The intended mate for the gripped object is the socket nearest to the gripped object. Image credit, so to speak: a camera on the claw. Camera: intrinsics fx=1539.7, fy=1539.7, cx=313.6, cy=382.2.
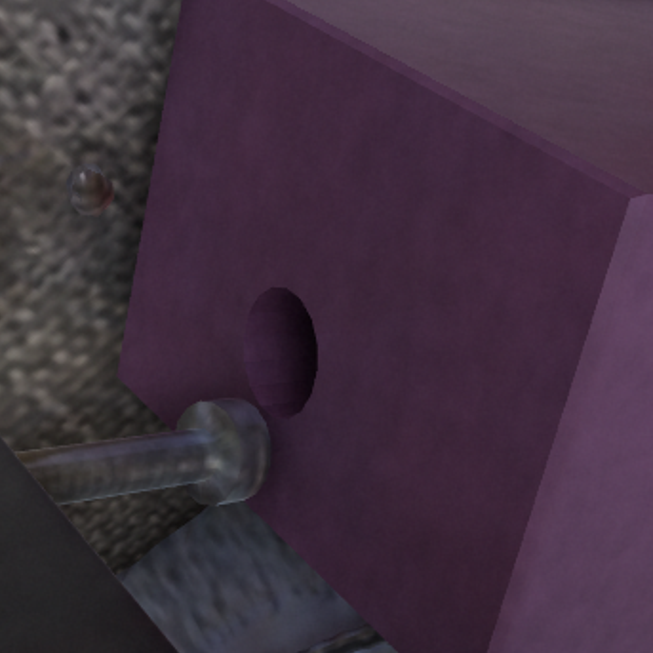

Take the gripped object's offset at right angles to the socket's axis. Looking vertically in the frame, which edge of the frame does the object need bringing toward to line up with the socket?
The top edge

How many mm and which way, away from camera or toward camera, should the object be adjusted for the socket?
4.5 mm toward the camera.

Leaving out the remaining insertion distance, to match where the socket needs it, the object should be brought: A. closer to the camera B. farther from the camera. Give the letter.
A

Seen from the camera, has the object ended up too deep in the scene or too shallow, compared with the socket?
Too deep

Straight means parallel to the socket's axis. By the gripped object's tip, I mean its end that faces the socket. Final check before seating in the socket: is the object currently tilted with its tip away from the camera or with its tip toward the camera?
It is tilted with its tip 8° away from the camera.
